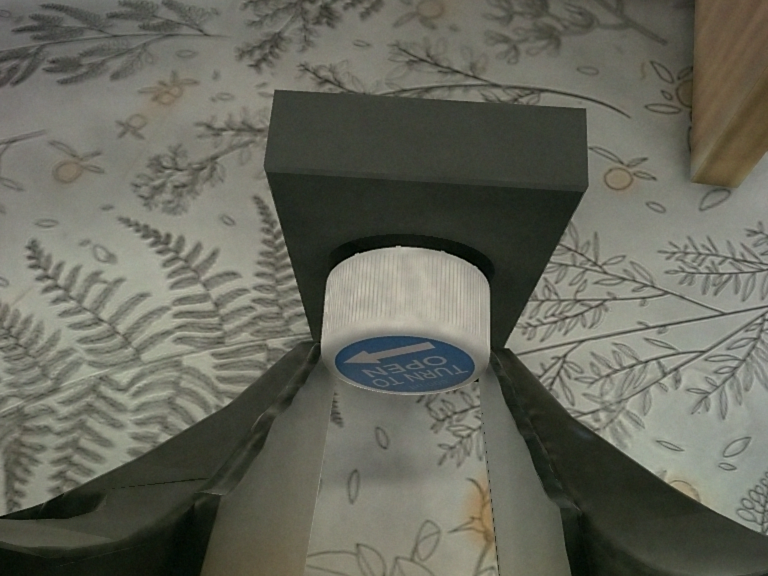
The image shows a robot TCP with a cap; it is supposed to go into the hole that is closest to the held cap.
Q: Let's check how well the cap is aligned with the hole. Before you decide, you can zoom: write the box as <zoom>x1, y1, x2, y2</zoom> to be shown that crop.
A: <zoom>300, 150, 580, 430</zoom>
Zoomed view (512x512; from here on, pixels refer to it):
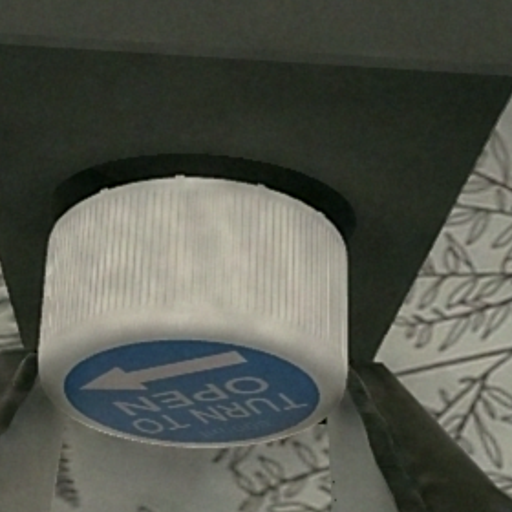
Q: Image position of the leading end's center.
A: (196, 254)
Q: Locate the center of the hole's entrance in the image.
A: (201, 219)
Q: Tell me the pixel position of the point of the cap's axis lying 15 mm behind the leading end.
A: (191, 390)
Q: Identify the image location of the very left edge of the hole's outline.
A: (49, 210)
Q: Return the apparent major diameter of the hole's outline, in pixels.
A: 307 px
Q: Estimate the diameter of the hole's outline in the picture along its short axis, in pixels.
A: 119 px
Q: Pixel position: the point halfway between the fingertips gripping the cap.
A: (195, 304)
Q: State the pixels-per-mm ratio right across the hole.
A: 9.7
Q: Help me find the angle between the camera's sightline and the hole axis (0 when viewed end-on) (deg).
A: 67°
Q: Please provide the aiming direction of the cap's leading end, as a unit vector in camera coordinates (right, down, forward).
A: [0.05, -0.87, 0.49]
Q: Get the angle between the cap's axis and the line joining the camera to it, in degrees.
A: 61°
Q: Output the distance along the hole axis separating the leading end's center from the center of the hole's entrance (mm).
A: 4.0 mm
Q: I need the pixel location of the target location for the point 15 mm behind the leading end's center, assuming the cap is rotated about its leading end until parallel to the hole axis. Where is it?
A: (188, 397)
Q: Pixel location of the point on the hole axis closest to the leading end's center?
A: (199, 256)
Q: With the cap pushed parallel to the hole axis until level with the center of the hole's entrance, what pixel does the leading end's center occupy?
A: (199, 218)
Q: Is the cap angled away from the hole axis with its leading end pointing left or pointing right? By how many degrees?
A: left, 1°
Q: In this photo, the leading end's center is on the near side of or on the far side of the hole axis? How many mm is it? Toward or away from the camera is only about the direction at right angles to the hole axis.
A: near side, 0.3 mm
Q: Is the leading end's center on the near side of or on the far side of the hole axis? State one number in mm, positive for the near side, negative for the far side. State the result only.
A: 0.3
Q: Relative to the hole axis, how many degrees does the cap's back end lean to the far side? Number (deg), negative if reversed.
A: -8
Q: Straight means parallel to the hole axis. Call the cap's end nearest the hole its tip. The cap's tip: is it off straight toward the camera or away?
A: Away, by 8°.
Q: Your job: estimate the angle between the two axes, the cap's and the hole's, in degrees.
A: 8°
